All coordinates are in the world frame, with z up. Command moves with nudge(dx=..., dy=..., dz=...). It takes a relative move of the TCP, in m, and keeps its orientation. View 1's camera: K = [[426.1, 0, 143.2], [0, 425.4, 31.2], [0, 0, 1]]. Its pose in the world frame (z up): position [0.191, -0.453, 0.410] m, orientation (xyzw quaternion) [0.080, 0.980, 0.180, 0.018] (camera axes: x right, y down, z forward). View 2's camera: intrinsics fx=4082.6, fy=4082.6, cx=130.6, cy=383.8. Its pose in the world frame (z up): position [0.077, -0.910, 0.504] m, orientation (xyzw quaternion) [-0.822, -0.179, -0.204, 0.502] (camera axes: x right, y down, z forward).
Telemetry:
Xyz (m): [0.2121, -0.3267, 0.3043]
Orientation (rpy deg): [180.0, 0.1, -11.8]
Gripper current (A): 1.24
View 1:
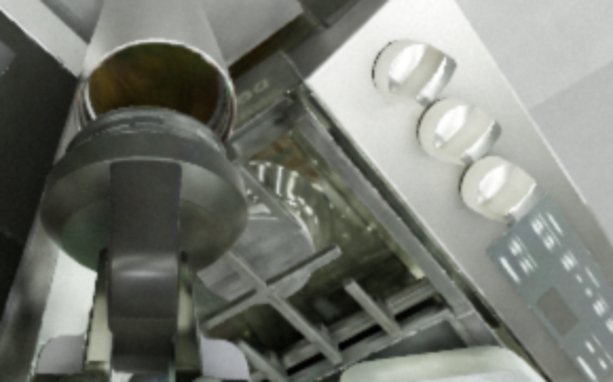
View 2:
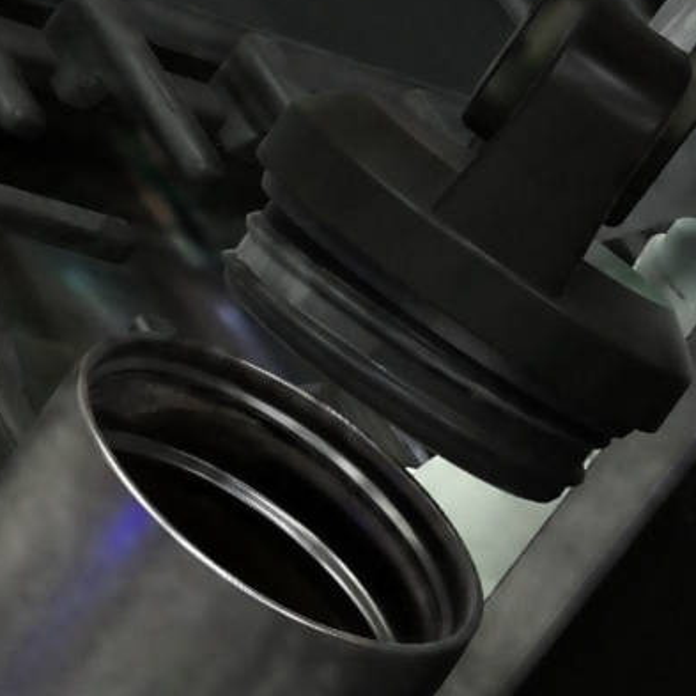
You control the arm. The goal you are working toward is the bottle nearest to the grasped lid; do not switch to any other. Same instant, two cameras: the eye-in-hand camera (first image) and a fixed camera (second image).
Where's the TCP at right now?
[0.2121, -0.3267, 0.3043]

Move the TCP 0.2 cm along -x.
nudge(dx=-0.0020, dy=0.0000, dz=0.0000)

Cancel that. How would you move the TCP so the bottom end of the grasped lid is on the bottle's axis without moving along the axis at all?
nudge(dx=-0.0057, dy=-0.0070, dz=0.0000)
